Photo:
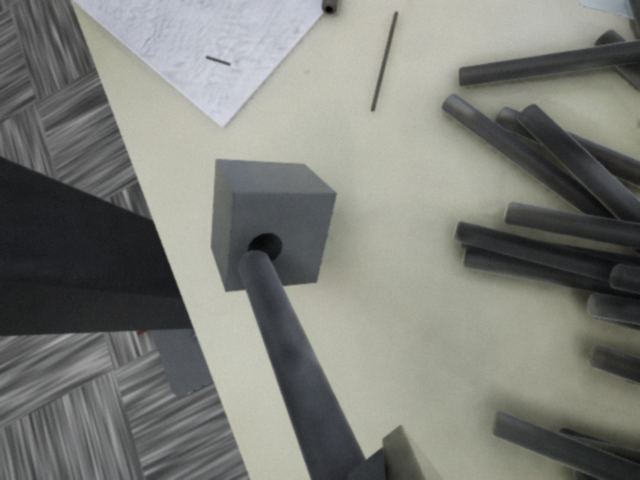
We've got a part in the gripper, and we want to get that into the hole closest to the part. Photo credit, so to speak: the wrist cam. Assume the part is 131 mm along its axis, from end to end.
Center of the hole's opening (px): [265, 248]
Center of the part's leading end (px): [253, 261]
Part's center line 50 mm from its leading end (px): [300, 376]
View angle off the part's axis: 36°
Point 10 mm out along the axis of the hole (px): [273, 263]
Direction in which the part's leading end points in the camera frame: [-0.37, -0.50, 0.78]
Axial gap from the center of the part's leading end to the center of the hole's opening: 0.0076 m
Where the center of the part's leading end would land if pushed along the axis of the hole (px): [248, 250]
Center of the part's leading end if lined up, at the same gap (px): [271, 259]
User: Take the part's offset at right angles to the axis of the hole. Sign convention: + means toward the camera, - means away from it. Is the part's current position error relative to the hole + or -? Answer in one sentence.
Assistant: The error is +.
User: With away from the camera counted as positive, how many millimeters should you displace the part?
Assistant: 2.8 mm
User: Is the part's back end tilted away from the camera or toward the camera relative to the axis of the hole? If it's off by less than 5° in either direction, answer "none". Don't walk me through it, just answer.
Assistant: none
